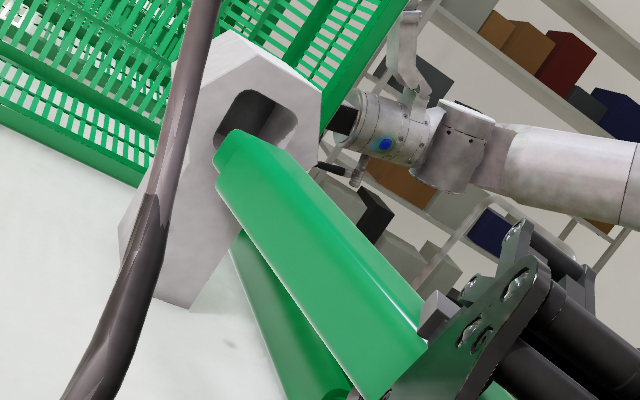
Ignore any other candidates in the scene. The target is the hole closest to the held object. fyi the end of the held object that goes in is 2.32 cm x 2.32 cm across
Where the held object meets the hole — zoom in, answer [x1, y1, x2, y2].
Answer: [110, 0, 410, 300]
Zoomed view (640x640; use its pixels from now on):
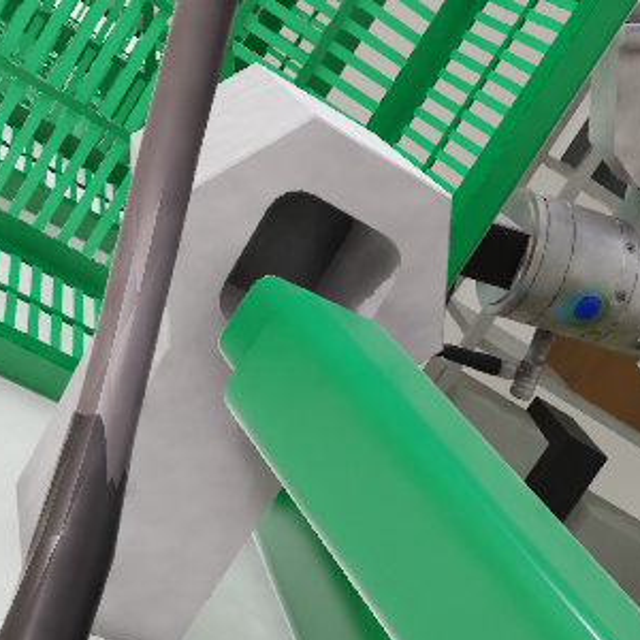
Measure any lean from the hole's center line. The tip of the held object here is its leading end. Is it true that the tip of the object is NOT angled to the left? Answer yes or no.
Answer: no
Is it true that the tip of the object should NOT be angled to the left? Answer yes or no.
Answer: yes
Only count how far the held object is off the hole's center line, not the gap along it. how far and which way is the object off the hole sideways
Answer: 8.2 mm left
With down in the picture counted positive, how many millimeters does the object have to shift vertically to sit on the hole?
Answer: -4.9 mm
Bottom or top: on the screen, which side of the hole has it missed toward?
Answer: bottom
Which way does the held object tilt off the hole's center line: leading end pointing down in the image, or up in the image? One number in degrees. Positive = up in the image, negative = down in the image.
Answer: 13
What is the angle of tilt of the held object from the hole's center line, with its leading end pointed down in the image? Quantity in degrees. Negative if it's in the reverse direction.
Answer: -13
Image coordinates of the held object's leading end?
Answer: [272, 324]
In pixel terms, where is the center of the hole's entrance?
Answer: [311, 281]
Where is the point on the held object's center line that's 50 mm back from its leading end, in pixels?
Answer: [414, 500]
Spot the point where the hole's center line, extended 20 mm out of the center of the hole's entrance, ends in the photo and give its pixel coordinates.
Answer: [339, 319]
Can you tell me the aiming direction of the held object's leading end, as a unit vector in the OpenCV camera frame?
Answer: [-0.49, -0.55, 0.68]
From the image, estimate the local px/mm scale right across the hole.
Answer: 5.8
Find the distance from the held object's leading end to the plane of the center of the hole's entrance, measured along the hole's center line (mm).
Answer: 5.8 mm
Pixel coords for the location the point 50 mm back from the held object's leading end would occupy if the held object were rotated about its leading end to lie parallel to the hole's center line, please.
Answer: [343, 445]
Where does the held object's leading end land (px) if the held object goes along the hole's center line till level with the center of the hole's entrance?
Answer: [265, 313]
